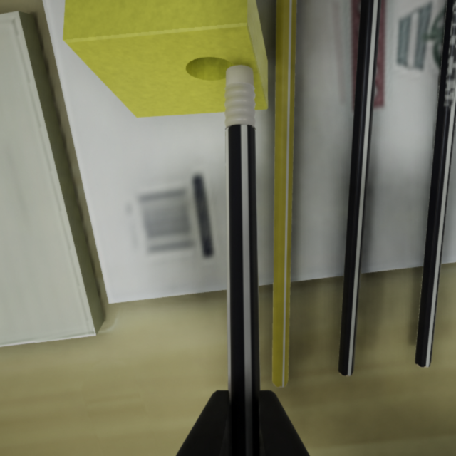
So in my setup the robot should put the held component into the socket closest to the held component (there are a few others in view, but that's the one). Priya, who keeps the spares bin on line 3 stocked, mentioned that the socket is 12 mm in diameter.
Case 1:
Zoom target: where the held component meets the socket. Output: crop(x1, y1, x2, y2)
crop(150, 10, 320, 180)
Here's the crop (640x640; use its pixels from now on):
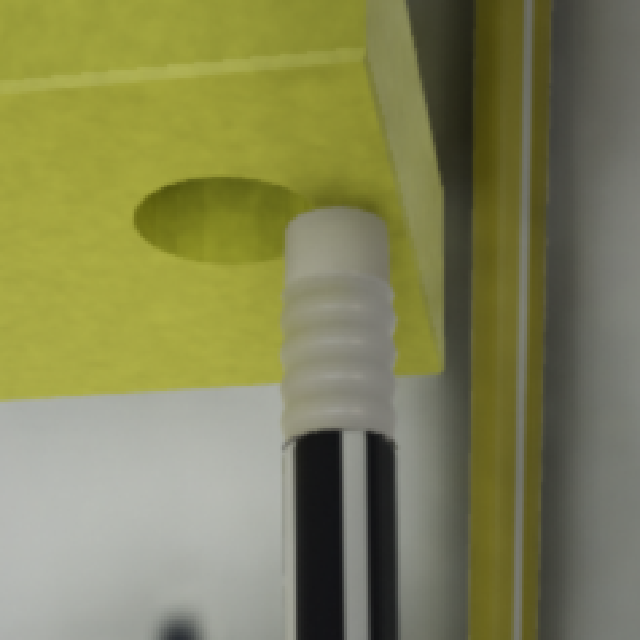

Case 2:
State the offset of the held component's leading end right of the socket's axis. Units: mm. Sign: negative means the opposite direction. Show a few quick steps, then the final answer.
Leading end at (336, 222), socket at (226, 222)
Gap along the axis ≈ 0.3 mm
Pushed straight in, it lands at (336, 217)
Its miss has a component of 109.3 px right
Scale that way ≈ 15.54 px/mm
Offset = 109.3 / 15.54 = 7.0 mm
Answer: 7.0

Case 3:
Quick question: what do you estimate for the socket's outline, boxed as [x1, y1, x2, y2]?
[134, 176, 319, 264]

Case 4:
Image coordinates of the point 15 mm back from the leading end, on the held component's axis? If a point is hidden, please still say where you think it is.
(339, 445)

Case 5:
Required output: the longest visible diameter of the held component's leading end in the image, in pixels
104

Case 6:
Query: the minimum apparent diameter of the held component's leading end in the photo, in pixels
48

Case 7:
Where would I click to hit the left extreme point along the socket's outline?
(133, 221)

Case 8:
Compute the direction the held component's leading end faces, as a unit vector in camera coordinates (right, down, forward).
[-0.01, -0.99, 0.15]

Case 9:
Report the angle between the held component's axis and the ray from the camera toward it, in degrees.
64
